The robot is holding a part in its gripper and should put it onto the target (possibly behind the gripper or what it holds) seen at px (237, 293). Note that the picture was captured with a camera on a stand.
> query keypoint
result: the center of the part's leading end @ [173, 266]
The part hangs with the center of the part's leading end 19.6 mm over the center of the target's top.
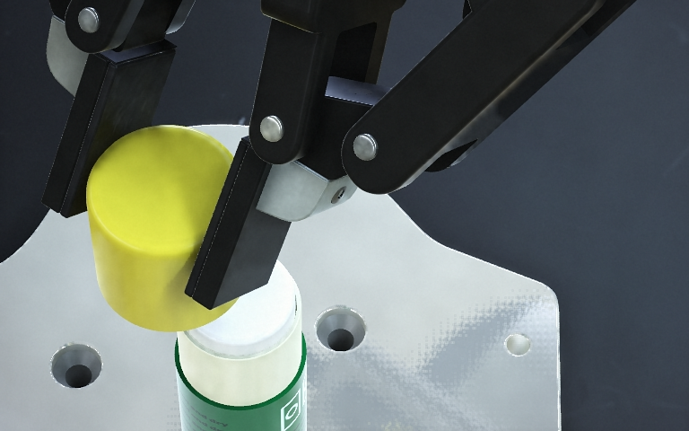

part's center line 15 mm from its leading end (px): [168, 226]
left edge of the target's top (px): [179, 297]
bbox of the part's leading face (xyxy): [96, 203, 249, 332]
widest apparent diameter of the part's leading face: 153 px
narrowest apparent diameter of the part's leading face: 129 px
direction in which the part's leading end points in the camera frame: [-0.01, 0.55, 0.83]
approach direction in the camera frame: [-0.01, 0.54, 0.84]
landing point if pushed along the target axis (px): [177, 315]
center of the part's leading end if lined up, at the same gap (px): [235, 244]
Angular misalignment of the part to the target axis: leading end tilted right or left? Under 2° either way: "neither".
neither
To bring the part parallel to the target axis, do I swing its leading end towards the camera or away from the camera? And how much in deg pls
1° away
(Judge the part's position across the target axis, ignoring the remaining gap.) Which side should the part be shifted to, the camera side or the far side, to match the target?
The far side, 4.4 mm.
